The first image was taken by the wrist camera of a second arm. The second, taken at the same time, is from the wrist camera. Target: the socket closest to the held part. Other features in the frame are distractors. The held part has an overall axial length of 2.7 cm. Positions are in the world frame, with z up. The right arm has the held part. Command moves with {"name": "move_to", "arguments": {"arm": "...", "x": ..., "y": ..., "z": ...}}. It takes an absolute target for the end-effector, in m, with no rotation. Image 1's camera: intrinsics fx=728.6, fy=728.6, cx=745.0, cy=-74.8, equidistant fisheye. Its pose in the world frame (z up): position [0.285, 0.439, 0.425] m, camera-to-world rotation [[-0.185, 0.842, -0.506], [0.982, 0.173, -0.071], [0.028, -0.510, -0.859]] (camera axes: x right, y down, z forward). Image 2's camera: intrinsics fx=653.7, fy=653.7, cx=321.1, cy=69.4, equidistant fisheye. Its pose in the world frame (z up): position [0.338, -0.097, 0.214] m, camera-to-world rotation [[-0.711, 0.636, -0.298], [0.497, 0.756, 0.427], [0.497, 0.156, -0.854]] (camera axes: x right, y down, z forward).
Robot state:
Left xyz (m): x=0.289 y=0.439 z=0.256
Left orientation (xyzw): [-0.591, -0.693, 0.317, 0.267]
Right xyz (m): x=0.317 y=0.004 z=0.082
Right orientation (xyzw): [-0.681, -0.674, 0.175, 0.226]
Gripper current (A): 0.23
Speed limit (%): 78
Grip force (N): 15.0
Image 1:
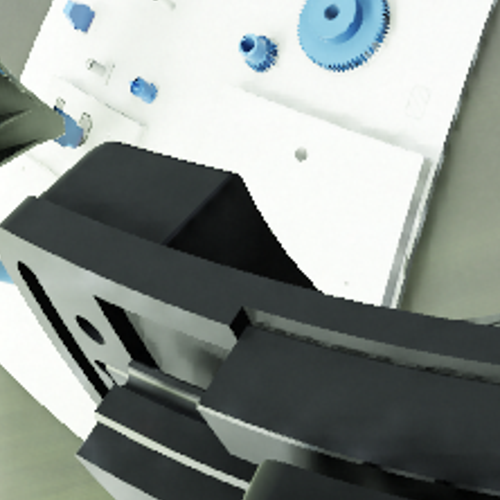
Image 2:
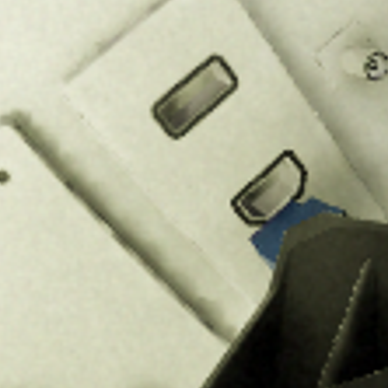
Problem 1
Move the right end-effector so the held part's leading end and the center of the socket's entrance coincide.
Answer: {"name": "move_to", "arguments": {"arm": "right", "x": 0.311, "y": -0.001, "z": 0.075}}
